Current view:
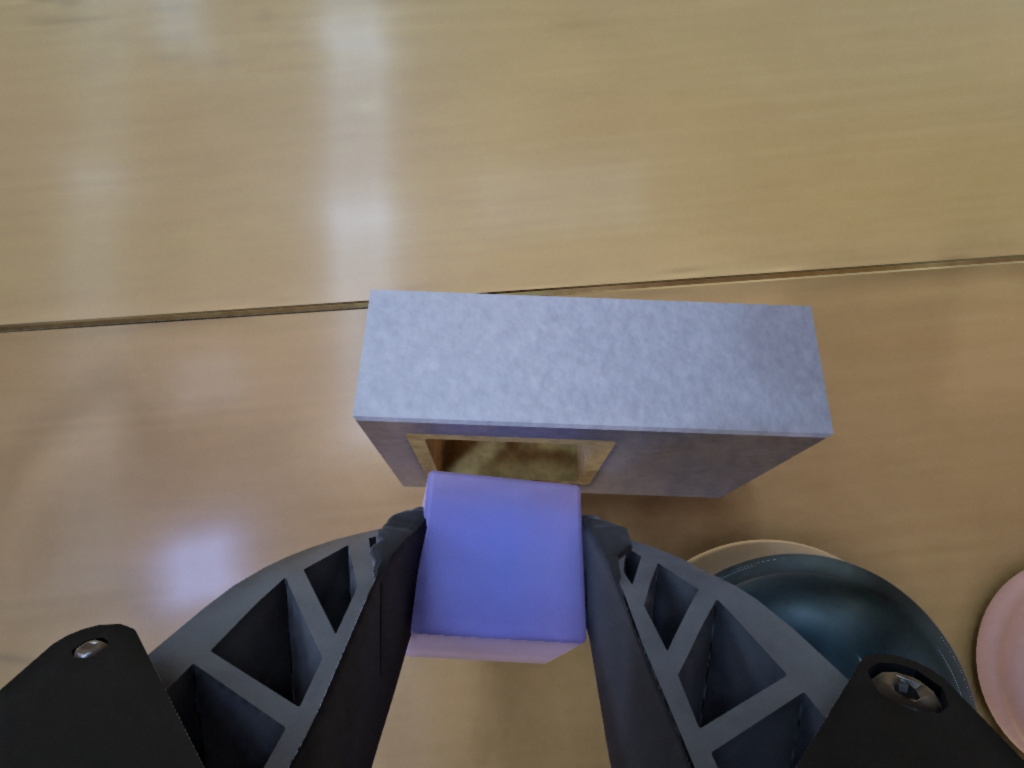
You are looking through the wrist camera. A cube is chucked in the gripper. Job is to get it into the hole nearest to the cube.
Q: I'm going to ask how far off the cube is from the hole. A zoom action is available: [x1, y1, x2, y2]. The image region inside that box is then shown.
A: [340, 420, 650, 730]
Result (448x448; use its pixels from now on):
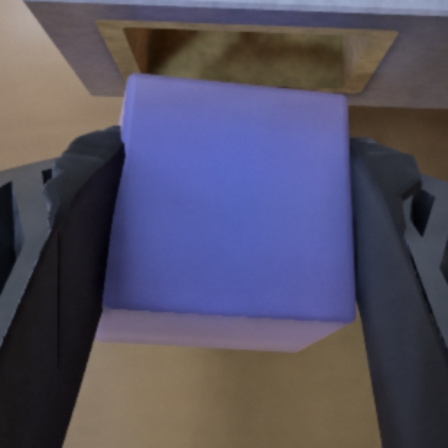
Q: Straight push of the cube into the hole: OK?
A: No. Tilt the cube's rear end 11° away from the viewer, pivoting on its leading end. Twist it 10° anticlockwise, as seen from its rear end. Move the cube 2.8 mm to the right and 5.5 mm toward the viewer. Then guide it straight in.
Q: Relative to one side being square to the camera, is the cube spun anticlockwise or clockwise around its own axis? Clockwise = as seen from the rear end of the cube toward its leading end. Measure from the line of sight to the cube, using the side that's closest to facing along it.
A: clockwise
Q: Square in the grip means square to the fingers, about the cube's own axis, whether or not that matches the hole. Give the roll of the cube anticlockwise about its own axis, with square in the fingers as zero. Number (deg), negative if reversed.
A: -10
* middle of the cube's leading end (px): [223, 119]
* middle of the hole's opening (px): [245, 61]
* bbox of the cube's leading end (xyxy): [114, 69, 349, 159]
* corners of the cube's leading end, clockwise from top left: [128, 69], [349, 92], [298, 159], [114, 142]
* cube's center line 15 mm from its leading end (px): [218, 223]
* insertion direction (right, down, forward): [0.03, -0.93, 0.37]
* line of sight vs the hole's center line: 76°
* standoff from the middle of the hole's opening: 7.3 mm
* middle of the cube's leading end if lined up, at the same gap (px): [243, 112]
